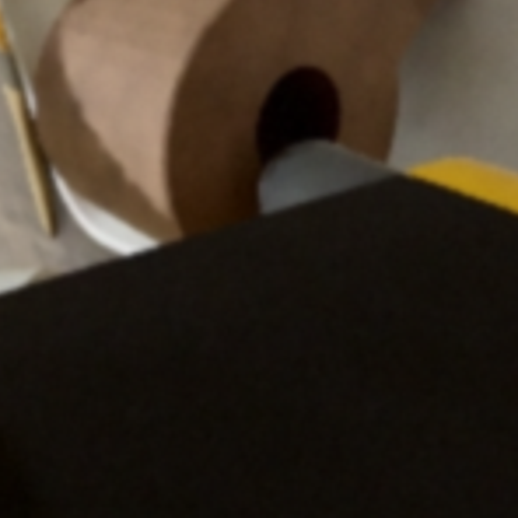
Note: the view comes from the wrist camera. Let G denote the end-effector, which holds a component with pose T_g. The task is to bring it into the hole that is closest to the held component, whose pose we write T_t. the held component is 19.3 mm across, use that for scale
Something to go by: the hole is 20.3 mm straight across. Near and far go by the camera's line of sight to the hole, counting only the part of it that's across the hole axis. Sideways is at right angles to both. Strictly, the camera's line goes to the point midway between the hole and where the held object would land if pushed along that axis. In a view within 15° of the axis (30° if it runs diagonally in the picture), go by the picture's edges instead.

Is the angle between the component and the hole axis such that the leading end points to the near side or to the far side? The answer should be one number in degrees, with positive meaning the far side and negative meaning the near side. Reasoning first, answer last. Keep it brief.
Leading end at [289, 180]
10 mm back along its center line: [322, 202]
If it were straight, that would be at [333, 197]
The difference has a component of 8.2 px to the near side
At about 4.06 px/mm, that's 8.2 / 4.06 = 2.0 mm
Its tail end leans asin(2.0 / 10) = 12° that way, so its leading end points to the far side
Answer: 12
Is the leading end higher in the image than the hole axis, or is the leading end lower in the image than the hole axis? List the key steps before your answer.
Leading end at [289, 180], hole at [300, 124]
Gap along the axis ≈ 1.3 mm
Pushed straight in, it lands at [284, 178]
Its miss has a component of 55.6 px toward the bottom of the picture
Scale that way ≈ 6.06 px/mm
Offset = 55.6 / 6.06 = 9.2 mm
Answer: lower
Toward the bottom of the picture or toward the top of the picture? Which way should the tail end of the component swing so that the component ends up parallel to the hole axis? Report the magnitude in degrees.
up, 7 degrees
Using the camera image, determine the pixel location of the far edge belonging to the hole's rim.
[336, 139]
